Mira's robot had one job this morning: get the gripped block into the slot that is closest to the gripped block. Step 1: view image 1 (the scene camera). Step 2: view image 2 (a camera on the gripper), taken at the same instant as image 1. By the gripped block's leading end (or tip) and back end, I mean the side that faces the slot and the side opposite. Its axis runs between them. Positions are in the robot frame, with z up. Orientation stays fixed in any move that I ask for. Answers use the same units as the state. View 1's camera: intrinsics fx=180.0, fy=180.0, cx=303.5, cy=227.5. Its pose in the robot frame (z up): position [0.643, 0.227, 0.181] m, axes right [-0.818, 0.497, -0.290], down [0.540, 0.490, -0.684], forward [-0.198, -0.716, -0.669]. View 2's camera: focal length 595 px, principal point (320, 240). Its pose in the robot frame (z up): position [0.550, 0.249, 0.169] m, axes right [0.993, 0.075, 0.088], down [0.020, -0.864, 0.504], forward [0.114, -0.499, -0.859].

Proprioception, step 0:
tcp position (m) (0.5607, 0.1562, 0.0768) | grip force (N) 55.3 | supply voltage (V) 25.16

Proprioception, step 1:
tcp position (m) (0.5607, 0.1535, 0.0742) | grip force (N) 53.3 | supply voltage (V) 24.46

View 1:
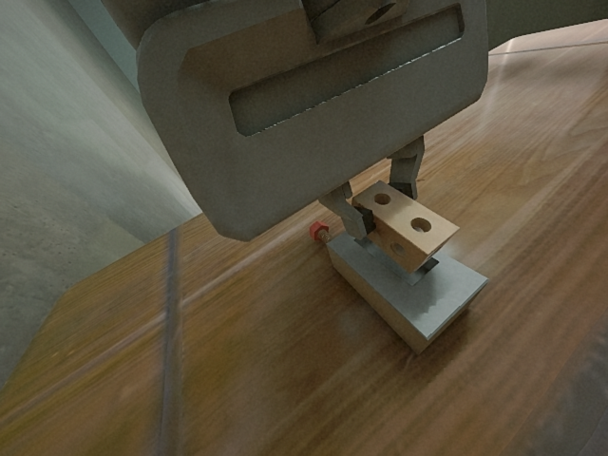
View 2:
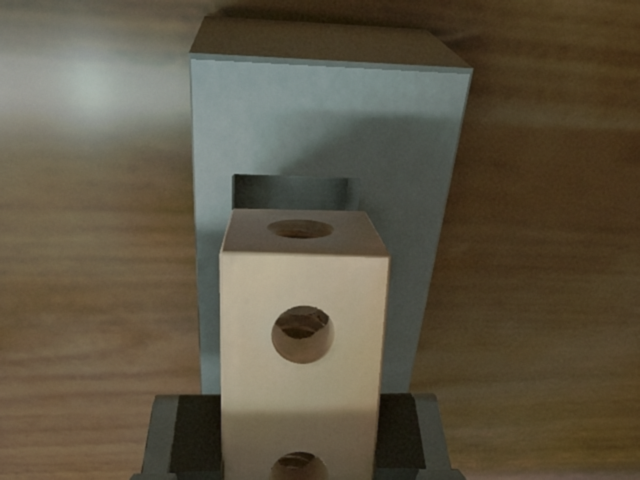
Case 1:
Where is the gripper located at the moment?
(0.5607, 0.1535, 0.0742)
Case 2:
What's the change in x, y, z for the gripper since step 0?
(0.0000, -0.0027, -0.0026)
